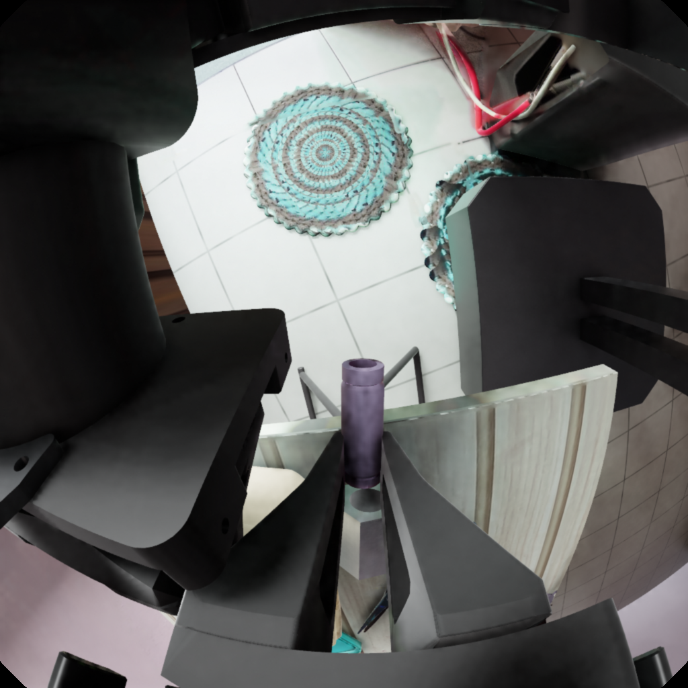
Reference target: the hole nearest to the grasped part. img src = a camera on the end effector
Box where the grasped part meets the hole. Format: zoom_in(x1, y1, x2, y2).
zoom_in(230, 320, 500, 590)
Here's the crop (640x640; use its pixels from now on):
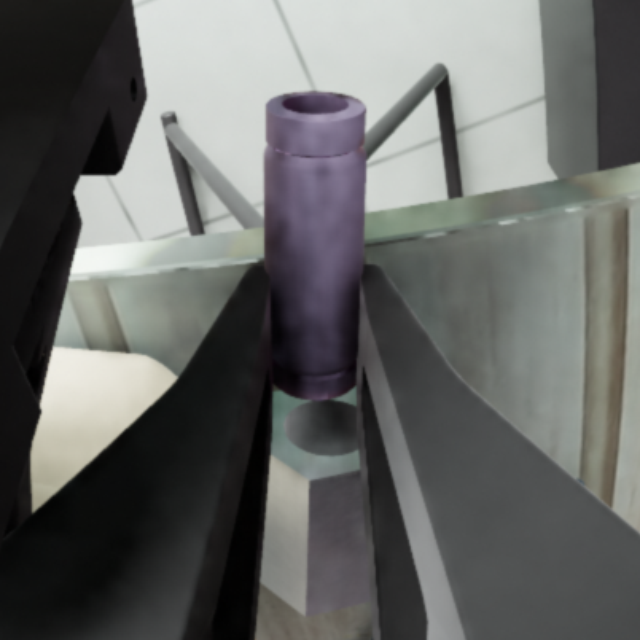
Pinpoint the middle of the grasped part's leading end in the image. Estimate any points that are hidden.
(314, 376)
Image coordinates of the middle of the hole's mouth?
(328, 426)
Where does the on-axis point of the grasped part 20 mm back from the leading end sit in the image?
(315, 265)
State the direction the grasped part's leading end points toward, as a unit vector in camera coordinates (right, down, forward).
[0.02, 0.97, 0.25]
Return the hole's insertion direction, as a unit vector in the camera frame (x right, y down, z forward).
[0.01, 0.97, 0.26]
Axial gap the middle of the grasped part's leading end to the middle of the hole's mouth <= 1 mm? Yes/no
No
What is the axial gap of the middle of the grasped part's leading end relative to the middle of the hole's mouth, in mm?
15.3
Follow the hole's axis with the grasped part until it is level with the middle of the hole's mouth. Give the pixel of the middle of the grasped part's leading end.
(312, 445)
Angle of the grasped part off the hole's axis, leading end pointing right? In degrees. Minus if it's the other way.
0
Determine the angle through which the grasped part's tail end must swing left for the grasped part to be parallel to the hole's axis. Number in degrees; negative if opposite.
0
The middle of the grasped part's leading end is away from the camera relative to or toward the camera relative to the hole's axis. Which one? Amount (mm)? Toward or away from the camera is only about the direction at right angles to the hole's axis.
5.0 mm toward
